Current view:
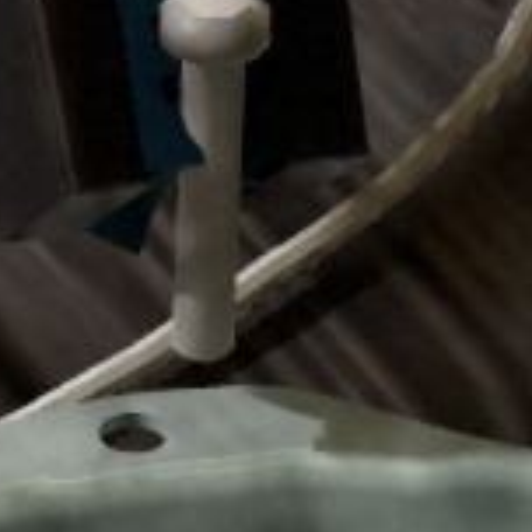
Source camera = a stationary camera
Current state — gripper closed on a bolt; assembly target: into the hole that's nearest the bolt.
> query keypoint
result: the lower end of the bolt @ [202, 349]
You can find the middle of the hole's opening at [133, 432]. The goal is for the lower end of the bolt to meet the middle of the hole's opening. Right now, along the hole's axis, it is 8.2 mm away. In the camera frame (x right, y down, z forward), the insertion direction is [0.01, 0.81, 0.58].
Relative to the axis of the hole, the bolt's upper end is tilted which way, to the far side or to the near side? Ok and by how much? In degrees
Near side, 0.1°

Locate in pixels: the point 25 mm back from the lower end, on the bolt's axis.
[214, 33]

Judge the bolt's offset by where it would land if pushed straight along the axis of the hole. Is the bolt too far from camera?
No

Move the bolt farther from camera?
Yes

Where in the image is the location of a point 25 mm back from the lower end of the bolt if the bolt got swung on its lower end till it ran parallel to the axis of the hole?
[209, 32]

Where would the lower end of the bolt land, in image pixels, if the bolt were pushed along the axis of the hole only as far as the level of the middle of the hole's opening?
[200, 449]

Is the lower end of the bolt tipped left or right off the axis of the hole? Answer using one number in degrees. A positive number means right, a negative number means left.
-0.7

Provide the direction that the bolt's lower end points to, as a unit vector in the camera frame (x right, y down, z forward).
[0.00, 0.81, 0.58]

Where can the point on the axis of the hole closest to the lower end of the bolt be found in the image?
[135, 333]
